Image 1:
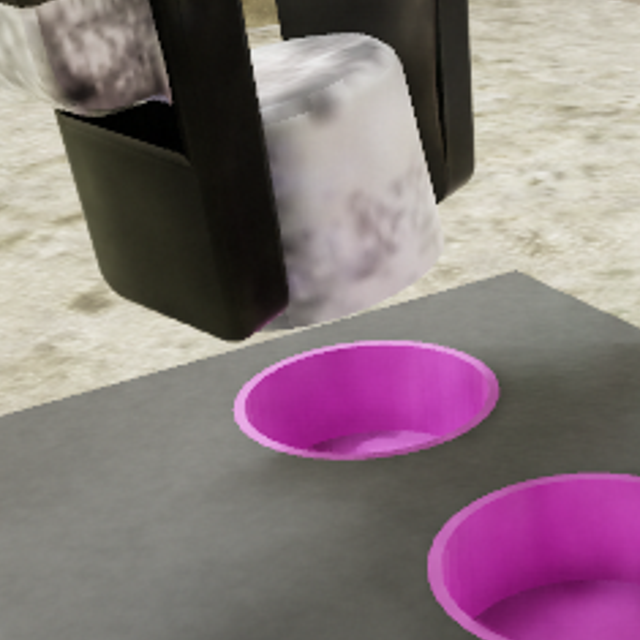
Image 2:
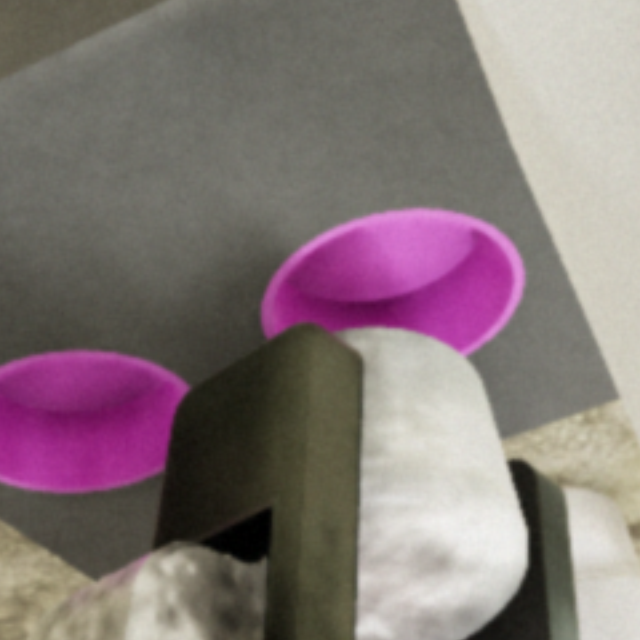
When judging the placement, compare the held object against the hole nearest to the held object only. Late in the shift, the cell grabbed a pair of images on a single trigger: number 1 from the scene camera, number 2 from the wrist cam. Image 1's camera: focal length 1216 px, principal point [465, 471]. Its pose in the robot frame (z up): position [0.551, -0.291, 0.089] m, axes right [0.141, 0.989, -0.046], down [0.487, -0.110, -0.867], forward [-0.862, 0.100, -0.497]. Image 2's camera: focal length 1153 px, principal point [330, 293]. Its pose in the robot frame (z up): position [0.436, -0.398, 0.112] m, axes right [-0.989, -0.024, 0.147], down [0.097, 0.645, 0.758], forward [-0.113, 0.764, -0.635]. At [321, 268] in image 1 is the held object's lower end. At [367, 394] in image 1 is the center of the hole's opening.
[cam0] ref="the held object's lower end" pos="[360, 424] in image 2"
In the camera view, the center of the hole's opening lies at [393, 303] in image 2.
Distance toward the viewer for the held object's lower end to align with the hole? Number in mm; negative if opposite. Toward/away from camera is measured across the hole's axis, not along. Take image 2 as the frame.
-5

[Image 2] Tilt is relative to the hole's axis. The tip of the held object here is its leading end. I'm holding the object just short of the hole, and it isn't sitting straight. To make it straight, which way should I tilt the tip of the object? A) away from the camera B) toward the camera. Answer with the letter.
B

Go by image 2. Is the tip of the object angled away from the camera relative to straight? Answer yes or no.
yes
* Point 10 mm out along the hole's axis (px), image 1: [359, 321]
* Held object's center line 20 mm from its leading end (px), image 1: [266, 94]
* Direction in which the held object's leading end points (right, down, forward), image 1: [0.22, 0.81, 0.54]
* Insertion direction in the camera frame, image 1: [0.05, 0.87, 0.50]
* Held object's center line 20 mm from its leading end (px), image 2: [386, 571]
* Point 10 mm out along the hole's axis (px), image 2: [408, 366]
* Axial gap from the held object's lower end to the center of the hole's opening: 20 mm
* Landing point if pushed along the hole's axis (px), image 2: [333, 288]
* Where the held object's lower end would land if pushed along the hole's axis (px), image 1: [338, 425]

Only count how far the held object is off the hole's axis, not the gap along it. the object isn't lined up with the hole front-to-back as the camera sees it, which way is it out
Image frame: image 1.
forward, toward the camera

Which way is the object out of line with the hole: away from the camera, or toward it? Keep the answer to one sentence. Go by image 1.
It is out of line toward the camera.
